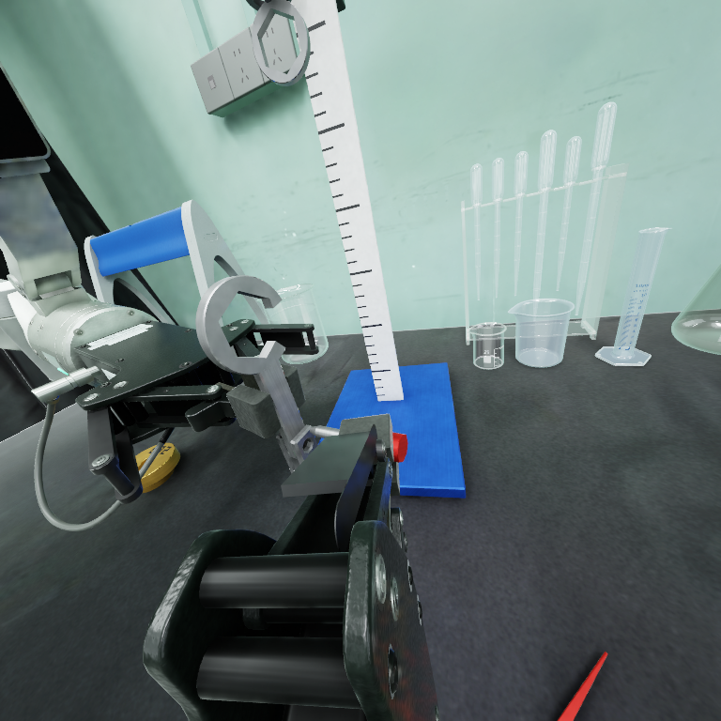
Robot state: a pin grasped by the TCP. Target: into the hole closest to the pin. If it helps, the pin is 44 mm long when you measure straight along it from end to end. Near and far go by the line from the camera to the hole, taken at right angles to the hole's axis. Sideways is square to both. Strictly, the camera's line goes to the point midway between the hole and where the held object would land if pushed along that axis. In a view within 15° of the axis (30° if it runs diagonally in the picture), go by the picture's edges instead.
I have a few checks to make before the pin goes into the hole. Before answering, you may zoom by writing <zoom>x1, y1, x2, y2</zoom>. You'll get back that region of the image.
<zoom>270, 370, 370, 470</zoom>
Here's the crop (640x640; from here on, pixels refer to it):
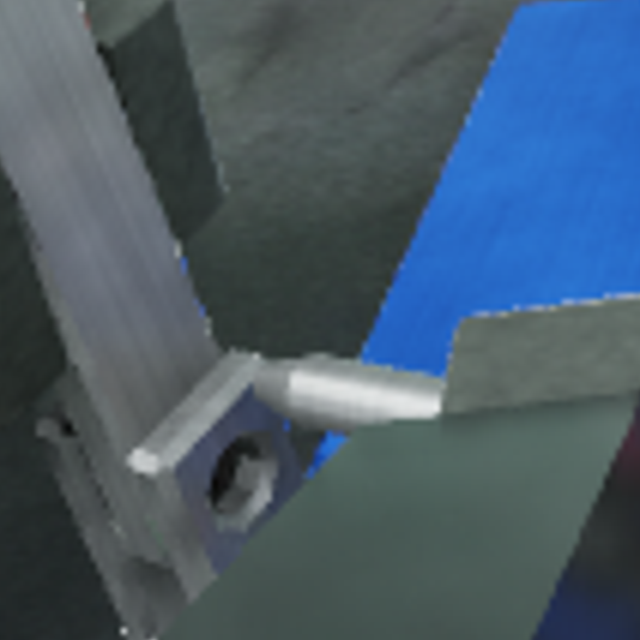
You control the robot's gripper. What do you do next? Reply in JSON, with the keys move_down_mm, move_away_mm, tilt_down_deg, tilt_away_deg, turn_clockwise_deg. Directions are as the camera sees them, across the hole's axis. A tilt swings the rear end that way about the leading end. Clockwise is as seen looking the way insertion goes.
{"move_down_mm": 6.7, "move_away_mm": 4.1, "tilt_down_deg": 4, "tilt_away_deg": 0, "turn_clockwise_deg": 0}
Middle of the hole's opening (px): (242, 479)
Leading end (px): (262, 381)
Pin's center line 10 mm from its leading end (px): (378, 404)
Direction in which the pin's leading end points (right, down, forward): [-0.86, -0.03, 0.50]
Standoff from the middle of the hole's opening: 2 mm
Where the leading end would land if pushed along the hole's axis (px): (241, 374)
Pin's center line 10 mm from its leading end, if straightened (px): (375, 414)
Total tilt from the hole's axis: 4 deg
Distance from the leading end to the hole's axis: 8 mm
